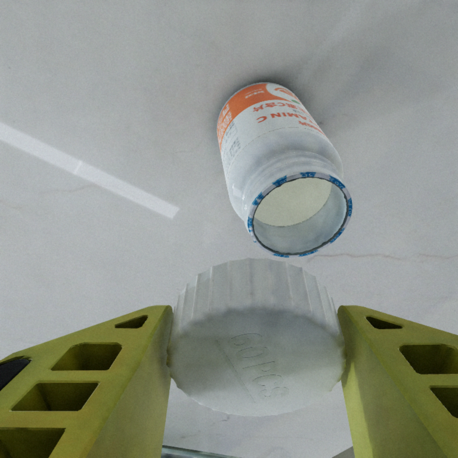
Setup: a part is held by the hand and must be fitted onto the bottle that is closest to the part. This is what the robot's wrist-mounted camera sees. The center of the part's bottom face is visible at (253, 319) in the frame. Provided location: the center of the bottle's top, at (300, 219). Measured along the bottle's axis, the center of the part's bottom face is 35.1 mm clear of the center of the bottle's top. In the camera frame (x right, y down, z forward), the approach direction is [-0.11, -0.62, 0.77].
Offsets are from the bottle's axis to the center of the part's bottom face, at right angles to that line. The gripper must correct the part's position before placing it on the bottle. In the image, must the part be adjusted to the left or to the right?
To the right
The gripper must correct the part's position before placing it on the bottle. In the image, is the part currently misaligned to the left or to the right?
To the left
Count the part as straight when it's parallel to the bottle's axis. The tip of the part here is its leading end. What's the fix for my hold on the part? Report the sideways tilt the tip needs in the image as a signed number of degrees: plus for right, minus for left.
-6°
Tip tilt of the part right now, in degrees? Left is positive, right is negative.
-6°
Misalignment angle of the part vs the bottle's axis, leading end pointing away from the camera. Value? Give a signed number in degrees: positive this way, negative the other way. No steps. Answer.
7
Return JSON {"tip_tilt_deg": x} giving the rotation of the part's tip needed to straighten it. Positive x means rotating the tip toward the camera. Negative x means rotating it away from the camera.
{"tip_tilt_deg": 7}
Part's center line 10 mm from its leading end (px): (255, 350)
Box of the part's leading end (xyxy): [174, 256, 334, 368]
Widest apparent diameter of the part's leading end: 160 px
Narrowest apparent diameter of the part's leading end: 111 px
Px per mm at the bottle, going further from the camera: 2.3
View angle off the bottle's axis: 41 deg
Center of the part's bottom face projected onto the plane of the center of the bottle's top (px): (236, 234)
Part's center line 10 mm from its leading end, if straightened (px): (260, 352)
